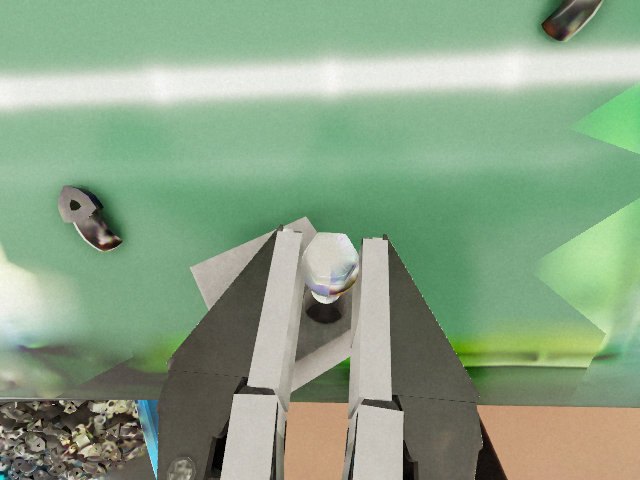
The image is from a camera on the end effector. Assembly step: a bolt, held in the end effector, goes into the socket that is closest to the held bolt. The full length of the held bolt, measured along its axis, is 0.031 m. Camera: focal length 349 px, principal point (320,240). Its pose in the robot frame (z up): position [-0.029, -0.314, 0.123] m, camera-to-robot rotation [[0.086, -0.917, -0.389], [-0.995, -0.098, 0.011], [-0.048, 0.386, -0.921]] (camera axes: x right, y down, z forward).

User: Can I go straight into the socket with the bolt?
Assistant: Not yet. Tilt the bolt's tail end 10° away from the viewer, pivoting on its leading end. Then slide it straight in.

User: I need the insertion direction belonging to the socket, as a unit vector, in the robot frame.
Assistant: [-0.83, 0.00, -0.55]

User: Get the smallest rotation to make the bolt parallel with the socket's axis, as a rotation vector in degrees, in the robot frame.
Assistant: [0, 10, 0]
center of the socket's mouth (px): (325,302)
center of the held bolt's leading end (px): (326,289)
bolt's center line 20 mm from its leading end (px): (329,269)
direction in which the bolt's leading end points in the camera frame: [-0.02, 0.40, 0.92]

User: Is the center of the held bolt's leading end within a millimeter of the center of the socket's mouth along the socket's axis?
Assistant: no
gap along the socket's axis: 11 mm
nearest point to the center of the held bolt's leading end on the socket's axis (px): (327,288)
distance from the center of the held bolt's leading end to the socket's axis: 0 mm
